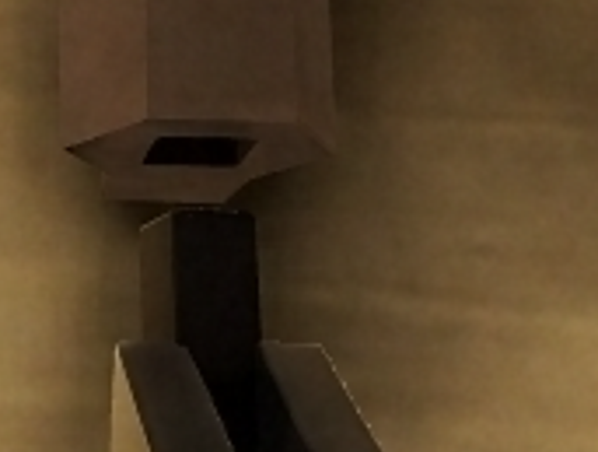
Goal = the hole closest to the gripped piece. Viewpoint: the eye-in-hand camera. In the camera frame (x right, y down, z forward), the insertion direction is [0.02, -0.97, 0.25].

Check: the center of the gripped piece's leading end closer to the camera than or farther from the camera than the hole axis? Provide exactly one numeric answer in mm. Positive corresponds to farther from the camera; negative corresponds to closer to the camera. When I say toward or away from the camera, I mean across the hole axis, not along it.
-0.1

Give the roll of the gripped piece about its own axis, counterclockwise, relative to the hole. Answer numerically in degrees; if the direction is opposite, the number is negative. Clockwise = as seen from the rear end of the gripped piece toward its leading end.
-13

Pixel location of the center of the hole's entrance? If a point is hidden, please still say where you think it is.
(198, 152)

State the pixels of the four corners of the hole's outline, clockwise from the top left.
(157, 136), (260, 138), (236, 167), (140, 164)

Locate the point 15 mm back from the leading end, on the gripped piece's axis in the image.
(201, 357)

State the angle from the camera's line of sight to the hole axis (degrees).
75 degrees

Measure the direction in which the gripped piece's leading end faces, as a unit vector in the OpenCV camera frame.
[0.00, -0.97, 0.25]

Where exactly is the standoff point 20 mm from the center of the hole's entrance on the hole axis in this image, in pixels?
(202, 335)

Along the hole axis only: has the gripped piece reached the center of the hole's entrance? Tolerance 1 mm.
No

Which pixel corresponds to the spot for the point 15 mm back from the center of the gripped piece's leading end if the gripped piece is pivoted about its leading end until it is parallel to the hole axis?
(198, 357)

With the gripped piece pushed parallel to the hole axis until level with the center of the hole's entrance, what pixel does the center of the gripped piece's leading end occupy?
(193, 152)

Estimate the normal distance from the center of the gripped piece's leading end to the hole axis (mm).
0.5 mm

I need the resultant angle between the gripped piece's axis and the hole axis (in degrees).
1 degree
